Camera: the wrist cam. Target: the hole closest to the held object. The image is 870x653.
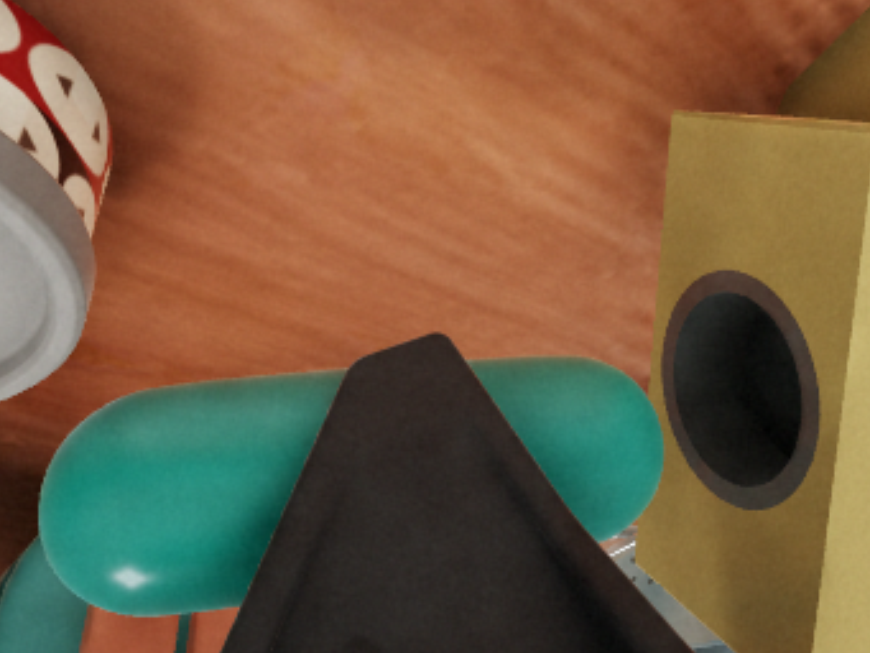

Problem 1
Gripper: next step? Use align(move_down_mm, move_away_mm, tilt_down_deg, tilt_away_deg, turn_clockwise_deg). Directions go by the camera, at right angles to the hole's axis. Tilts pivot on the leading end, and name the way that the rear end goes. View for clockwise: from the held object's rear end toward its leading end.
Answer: align(-5.2, 0.4, 2, -8, 0)
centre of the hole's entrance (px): (731, 388)
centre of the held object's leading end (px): (652, 438)
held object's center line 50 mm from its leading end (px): (267, 485)
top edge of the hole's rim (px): (713, 294)
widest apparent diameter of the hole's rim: 197 px
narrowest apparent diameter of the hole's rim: 124 px
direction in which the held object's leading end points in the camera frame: [0.93, -0.03, 0.35]
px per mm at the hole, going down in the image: 6.9
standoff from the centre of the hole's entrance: 15.5 mm
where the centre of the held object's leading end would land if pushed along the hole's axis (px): (740, 423)
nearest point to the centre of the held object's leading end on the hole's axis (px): (644, 400)
